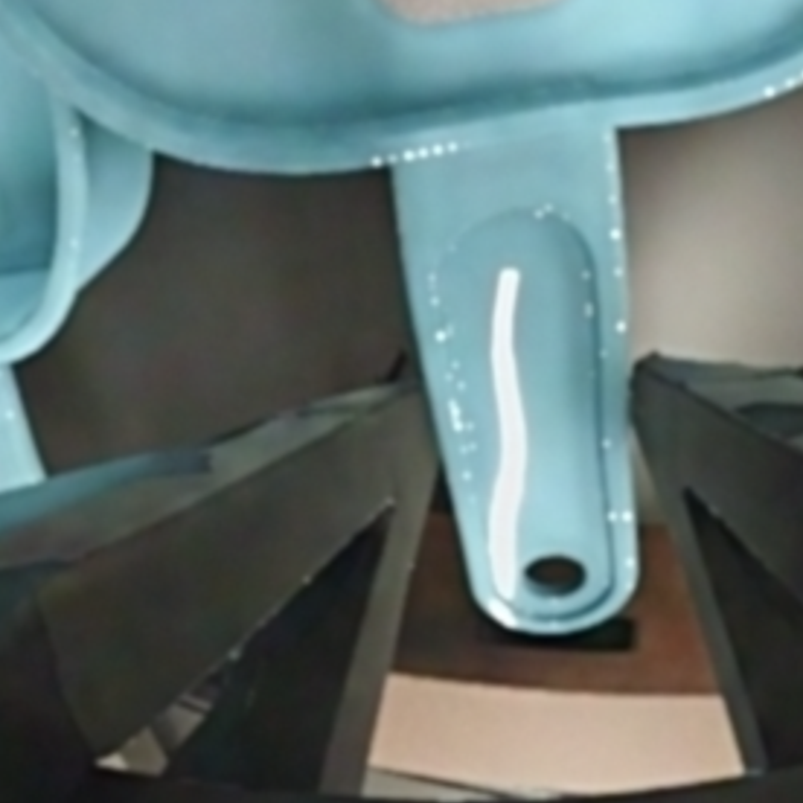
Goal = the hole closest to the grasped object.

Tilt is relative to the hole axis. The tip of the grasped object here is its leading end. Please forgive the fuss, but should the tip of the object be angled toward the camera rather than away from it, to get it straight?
No
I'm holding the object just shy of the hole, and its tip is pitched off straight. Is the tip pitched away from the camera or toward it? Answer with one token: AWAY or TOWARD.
TOWARD
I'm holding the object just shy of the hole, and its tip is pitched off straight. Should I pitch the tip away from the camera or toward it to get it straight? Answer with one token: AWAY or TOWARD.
AWAY
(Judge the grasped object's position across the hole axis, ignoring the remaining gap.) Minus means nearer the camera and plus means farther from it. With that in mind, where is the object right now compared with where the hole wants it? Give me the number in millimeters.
-1.7 mm
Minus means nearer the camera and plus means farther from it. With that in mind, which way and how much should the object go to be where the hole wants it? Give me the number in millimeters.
+1.7 mm
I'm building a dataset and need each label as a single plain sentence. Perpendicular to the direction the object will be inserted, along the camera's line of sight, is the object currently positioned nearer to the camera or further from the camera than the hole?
It is positioned nearer to the camera.
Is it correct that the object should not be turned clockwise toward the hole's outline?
No
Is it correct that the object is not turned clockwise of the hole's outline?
Yes
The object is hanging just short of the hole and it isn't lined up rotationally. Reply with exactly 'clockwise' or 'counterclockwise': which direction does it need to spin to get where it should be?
clockwise
